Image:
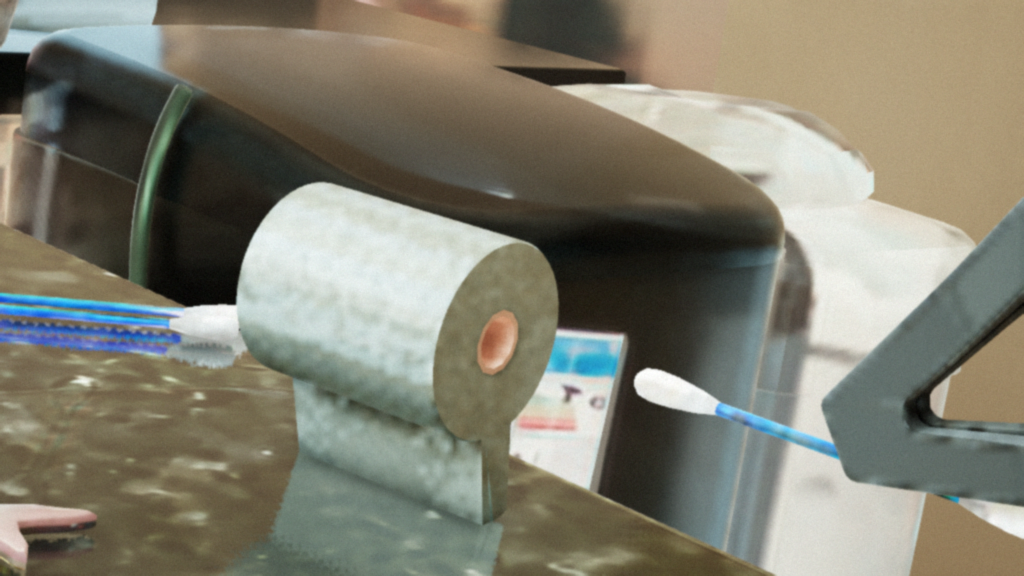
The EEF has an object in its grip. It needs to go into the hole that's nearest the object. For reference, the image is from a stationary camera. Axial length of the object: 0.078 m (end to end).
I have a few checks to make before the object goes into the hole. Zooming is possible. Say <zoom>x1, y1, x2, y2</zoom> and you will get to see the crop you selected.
<zoom>410, 116, 870, 576</zoom>
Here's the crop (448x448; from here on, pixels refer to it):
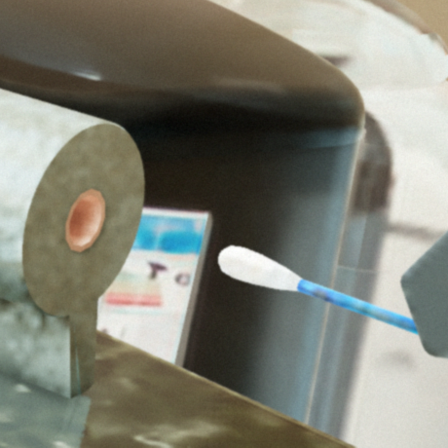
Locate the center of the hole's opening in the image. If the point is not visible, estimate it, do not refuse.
[85, 220]
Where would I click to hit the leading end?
[220, 256]
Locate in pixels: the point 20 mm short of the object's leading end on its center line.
[317, 291]
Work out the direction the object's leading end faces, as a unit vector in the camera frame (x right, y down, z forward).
[-0.82, -0.29, 0.49]
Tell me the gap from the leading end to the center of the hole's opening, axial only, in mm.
29.7
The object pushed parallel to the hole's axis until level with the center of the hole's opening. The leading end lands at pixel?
[89, 212]
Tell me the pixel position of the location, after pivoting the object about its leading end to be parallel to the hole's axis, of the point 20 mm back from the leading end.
[315, 287]
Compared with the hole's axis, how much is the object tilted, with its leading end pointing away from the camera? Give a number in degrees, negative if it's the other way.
-4
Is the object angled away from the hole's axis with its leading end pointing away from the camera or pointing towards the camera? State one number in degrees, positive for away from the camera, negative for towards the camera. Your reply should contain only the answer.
-4
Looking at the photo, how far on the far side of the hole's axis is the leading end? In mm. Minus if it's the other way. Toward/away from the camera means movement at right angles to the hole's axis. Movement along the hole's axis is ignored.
0.5
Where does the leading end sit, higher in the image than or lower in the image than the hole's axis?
higher
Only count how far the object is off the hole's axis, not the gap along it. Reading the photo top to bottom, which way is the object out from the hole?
Toward the top
